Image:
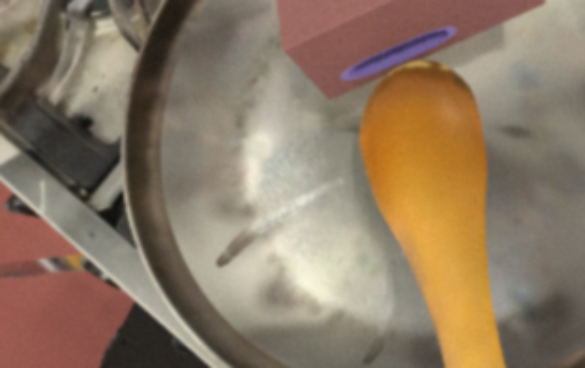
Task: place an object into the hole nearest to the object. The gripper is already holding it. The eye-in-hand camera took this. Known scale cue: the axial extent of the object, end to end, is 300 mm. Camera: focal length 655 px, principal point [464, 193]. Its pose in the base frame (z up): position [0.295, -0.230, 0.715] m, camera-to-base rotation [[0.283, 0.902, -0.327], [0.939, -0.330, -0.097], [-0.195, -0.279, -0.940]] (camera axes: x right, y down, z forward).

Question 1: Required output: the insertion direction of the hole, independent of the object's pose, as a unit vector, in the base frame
[-0.98, 0.00, -0.21]

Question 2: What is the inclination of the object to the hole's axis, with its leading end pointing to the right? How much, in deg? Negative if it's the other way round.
1

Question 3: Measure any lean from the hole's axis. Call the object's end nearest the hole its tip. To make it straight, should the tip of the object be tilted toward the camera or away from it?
The tip should be tilted 2° toward the camera.

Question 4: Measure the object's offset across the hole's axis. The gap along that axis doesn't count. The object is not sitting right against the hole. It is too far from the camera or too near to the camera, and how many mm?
Too far from the camera, by 3.4 mm.

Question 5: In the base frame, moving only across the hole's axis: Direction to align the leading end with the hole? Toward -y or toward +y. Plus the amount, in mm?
0.2 mm -y

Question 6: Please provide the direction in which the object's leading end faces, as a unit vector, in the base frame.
[-0.97, 0.01, -0.25]

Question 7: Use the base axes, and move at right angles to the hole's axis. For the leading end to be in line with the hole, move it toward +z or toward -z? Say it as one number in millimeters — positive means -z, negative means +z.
-3.4

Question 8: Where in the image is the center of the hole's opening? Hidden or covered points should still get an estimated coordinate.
[398, 54]

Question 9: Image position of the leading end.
[403, 67]

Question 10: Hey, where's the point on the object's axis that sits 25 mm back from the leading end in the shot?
[414, 115]

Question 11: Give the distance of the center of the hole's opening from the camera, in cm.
25.8 cm

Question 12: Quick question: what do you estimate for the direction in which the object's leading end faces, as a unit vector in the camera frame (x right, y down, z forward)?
[-0.22, -0.81, 0.55]

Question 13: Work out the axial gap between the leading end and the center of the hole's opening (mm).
4.0

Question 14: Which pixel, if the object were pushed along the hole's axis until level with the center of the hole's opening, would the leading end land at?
[401, 59]

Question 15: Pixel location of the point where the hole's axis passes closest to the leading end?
[399, 61]
